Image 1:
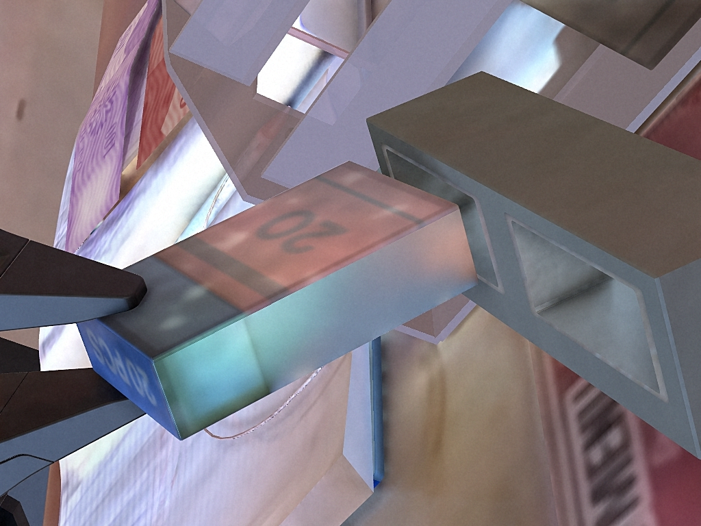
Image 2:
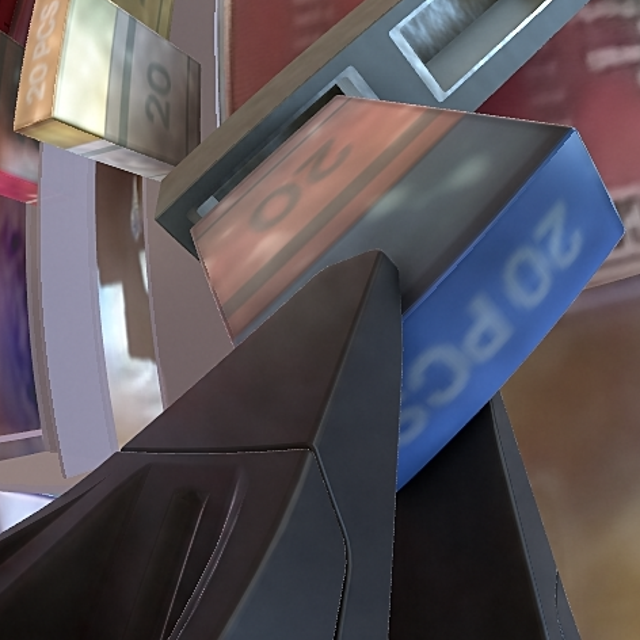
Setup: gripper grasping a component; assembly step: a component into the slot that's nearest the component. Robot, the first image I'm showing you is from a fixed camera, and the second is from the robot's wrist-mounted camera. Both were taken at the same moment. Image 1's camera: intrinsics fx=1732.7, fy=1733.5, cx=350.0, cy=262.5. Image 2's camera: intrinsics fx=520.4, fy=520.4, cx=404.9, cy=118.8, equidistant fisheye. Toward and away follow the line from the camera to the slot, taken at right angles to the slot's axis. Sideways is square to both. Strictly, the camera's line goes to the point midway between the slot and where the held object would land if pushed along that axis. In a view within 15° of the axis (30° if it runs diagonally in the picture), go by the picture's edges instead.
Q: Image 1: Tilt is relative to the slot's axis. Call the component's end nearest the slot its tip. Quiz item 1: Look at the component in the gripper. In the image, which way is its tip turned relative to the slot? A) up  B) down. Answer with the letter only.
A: A
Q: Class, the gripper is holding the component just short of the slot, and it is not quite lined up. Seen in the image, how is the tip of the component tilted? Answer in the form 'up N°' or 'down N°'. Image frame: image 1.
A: up 3°
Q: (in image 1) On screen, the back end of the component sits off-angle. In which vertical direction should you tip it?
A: Up
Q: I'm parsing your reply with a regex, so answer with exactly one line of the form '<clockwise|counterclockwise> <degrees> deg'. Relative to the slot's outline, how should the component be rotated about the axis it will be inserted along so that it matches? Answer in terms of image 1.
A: counterclockwise 2 deg
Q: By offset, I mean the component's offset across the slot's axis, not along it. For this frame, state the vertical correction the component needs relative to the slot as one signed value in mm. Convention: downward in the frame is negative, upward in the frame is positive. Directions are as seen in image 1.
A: -1.8 mm
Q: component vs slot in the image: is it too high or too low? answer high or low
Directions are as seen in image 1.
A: high
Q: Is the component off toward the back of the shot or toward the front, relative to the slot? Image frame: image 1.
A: Toward the back
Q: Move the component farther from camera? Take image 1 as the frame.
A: No
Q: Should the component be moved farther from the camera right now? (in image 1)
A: No
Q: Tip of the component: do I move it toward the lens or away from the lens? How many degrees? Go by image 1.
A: Toward the lens, 8°
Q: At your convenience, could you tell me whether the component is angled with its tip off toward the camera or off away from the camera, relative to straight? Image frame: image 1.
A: Away
